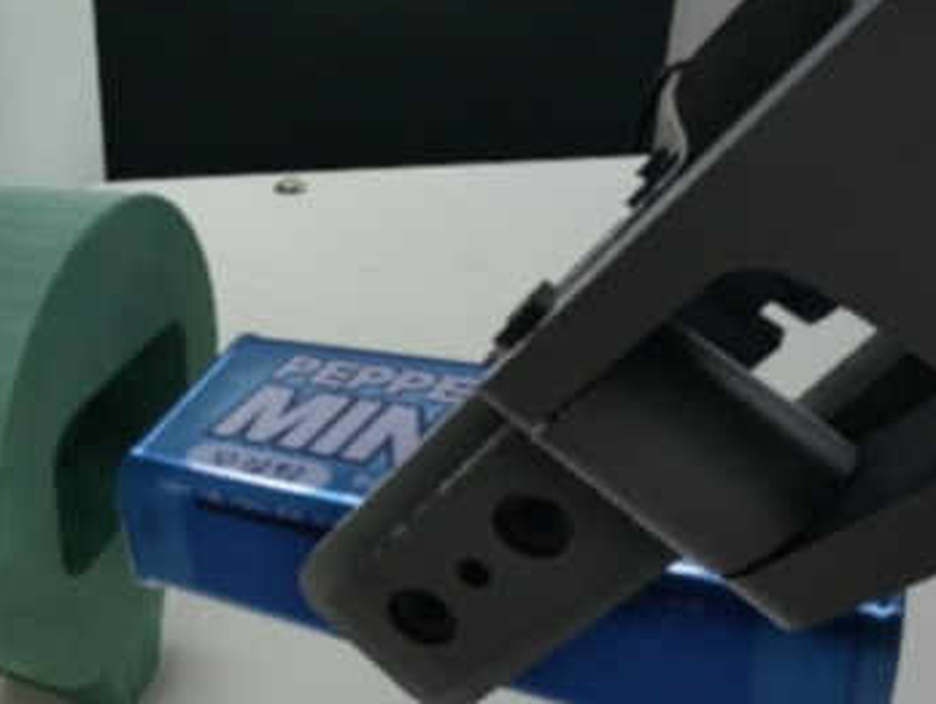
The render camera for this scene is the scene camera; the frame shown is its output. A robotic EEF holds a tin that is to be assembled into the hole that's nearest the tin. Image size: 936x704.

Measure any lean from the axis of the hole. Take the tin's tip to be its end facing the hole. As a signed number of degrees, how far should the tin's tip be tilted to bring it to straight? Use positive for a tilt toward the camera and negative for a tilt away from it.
+8°
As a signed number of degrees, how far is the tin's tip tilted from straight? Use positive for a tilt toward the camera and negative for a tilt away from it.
-8°
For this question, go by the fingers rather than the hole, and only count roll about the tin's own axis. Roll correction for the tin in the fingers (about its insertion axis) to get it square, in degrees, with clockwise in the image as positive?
9°
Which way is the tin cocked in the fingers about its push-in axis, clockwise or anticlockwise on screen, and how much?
anticlockwise, 9°
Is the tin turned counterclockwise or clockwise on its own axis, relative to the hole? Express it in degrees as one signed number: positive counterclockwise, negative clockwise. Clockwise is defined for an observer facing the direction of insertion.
6
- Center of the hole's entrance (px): [129, 441]
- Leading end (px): [197, 451]
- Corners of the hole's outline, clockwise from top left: [50, 436], [185, 305], [189, 444], [65, 597]
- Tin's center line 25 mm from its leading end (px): [367, 488]
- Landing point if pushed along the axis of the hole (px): [129, 437]
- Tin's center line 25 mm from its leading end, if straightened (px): [374, 488]
